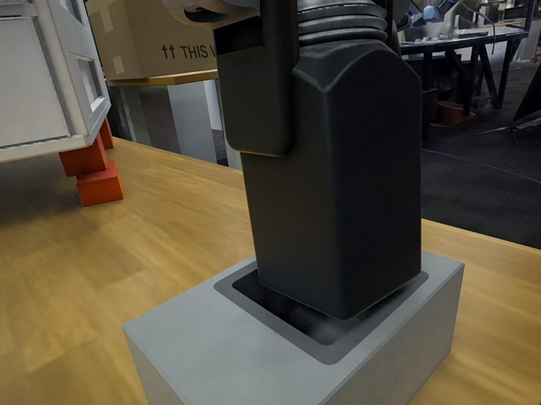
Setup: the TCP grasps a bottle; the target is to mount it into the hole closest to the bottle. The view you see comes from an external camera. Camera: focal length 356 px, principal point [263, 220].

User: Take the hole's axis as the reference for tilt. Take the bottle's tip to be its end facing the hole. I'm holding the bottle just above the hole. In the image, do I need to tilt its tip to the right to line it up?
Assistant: No
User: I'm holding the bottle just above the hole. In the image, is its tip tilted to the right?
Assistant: Yes
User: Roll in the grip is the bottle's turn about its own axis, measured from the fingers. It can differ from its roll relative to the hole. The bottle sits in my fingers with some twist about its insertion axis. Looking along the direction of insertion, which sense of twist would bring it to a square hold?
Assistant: Counterclockwise
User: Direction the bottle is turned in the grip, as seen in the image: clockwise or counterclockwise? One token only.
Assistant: clockwise
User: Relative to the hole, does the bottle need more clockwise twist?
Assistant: No.
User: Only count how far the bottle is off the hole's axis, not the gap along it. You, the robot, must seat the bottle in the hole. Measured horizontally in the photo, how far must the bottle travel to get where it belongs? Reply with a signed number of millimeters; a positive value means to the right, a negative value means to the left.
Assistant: -6 mm
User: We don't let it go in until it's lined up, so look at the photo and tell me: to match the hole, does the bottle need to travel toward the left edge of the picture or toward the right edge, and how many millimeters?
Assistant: Toward the left edge, 6 mm
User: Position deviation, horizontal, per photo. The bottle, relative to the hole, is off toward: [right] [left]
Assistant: Right
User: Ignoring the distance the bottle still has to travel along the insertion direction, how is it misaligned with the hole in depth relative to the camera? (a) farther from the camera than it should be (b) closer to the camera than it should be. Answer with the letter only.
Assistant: b
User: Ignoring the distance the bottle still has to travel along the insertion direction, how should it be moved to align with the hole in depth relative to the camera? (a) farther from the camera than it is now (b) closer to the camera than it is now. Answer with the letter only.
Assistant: a
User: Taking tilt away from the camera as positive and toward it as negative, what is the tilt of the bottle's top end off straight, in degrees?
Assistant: +9°
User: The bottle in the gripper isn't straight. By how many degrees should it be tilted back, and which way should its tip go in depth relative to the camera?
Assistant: 9°, tip away from the camera
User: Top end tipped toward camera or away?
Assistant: away
